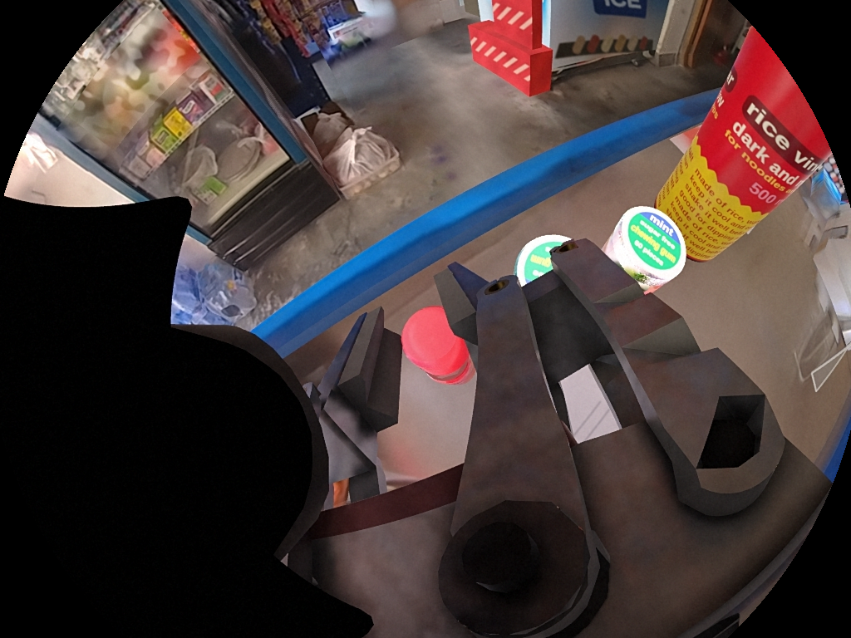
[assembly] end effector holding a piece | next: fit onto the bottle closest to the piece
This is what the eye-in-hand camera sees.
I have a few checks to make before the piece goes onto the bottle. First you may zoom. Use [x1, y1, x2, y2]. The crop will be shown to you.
[400, 300, 500, 400]
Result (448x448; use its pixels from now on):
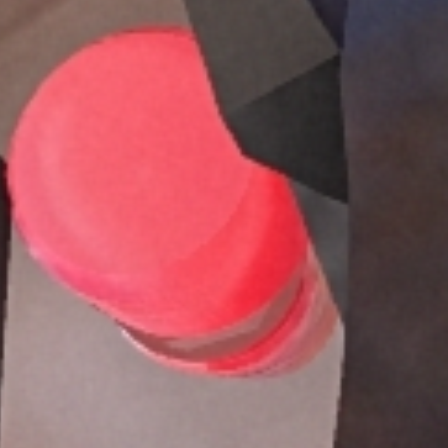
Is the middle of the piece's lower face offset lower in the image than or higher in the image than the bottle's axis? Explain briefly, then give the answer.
Leading end at (188, 208), bottle at (172, 238)
Gap along the axis ≈ 3.1 mm
Pushed straight on, it lands at (192, 212)
Its miss has a component of 25.0 px toward the top of the picture
Scale that way ≈ 8.85 px/mm
Offset = 25.0 / 8.85 = 2.8 mm
So: Higher
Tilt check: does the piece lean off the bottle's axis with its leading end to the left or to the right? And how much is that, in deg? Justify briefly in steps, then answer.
Leading end at (188, 208)
20 mm back along its center line: (129, 147)
If it were straight, that would be at (154, 178)
The difference has a component of 25.8 px to the left
At about 10.25 px/mm, that's 25.8 / 10.25 = 2.5 mm
Its rear end leans asin(2.5 / 20) = 7° that way, so its leading end points to the right
So: 7° right
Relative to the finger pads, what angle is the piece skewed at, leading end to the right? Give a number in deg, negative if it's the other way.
0
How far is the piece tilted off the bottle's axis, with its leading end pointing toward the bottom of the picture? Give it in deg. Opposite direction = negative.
9
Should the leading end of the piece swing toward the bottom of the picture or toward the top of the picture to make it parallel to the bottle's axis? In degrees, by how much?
9° up
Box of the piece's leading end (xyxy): [66, 86, 317, 337]
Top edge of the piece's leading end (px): (192, 85)
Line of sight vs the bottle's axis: 12°
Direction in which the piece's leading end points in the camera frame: [0.33, 0.37, 0.87]
